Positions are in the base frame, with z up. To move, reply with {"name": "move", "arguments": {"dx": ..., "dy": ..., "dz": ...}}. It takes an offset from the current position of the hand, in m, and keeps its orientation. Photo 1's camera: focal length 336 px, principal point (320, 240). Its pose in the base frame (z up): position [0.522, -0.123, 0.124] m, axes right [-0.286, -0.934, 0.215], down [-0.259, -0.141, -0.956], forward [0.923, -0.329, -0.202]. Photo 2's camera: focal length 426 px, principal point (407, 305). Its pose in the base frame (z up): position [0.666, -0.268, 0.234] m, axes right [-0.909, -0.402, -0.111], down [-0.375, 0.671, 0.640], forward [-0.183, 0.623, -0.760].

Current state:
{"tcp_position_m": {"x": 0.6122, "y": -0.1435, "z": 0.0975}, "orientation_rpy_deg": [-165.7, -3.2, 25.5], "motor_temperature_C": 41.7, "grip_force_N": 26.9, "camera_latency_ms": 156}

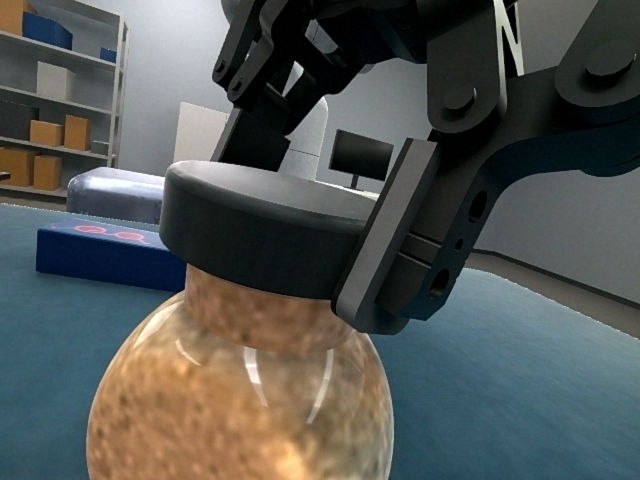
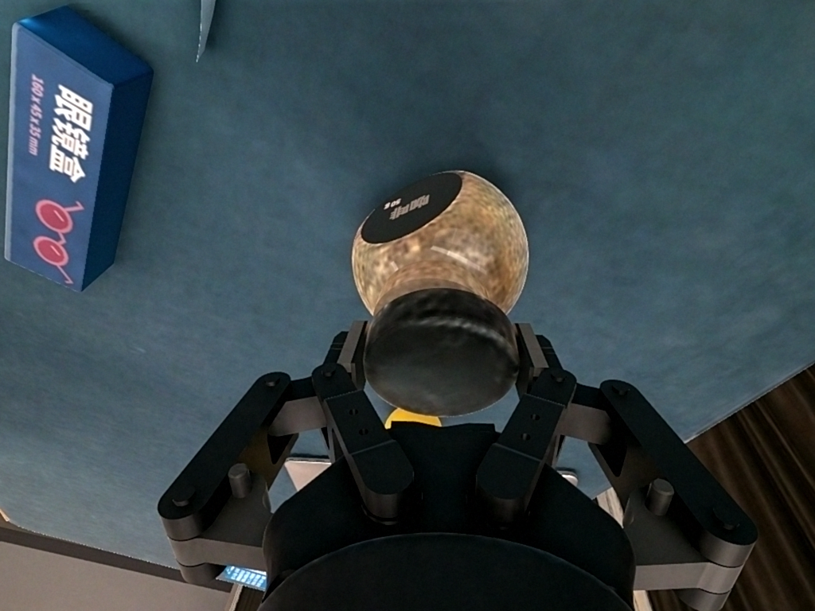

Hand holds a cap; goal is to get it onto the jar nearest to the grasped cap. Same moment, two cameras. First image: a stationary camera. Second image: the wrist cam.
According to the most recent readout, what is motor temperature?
41.7 C
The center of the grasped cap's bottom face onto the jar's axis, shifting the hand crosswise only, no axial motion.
{"name": "move", "arguments": {"dx": 0.0053, "dy": -0.0019, "dz": 0.0000}}
